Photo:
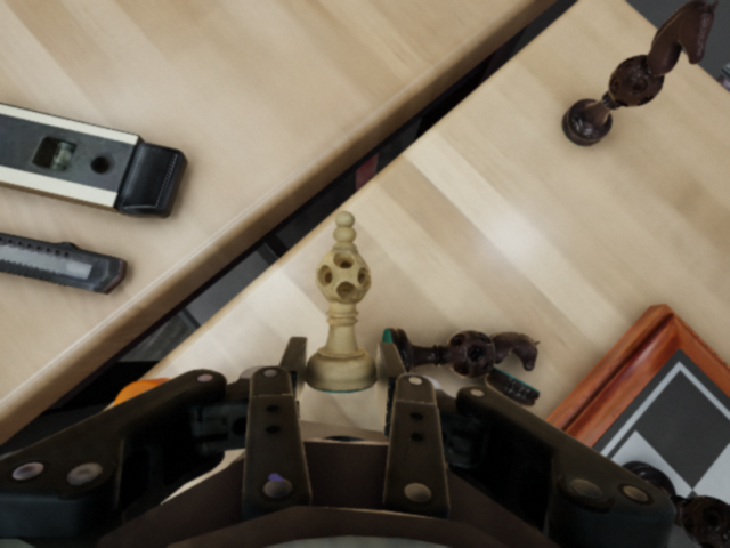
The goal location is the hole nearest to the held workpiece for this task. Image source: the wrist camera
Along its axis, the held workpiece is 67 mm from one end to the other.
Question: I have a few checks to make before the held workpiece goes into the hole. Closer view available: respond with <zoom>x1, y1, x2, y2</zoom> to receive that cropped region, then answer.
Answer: <zoom>60, 150, 440, 530</zoom>
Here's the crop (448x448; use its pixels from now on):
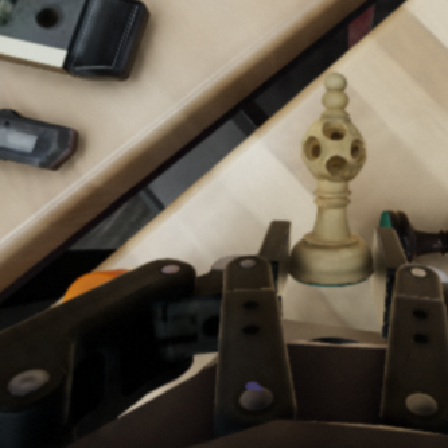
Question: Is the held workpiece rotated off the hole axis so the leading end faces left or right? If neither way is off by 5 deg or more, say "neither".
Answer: neither
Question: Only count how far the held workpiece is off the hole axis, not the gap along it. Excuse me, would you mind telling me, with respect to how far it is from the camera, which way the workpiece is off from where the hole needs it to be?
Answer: Too far from the camera
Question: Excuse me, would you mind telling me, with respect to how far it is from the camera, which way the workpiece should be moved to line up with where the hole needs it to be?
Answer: Nearer the camera
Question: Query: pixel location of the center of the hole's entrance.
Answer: (331, 359)
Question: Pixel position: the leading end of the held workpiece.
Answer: (330, 272)
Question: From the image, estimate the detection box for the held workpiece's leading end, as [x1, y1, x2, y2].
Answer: [288, 258, 374, 288]
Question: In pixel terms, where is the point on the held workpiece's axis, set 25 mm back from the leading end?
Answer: (331, 200)
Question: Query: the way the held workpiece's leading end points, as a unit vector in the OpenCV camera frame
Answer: [-0.02, 1.00, 0.09]
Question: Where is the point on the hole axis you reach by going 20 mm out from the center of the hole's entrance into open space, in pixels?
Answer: (332, 301)
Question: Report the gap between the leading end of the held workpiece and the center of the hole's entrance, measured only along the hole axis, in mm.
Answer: 28.5
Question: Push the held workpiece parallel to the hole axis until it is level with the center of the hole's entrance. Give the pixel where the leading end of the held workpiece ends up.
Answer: (329, 353)
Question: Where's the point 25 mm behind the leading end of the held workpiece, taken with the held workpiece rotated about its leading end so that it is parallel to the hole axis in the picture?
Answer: (332, 200)
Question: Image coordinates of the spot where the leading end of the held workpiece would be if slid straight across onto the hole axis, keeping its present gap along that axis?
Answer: (332, 276)
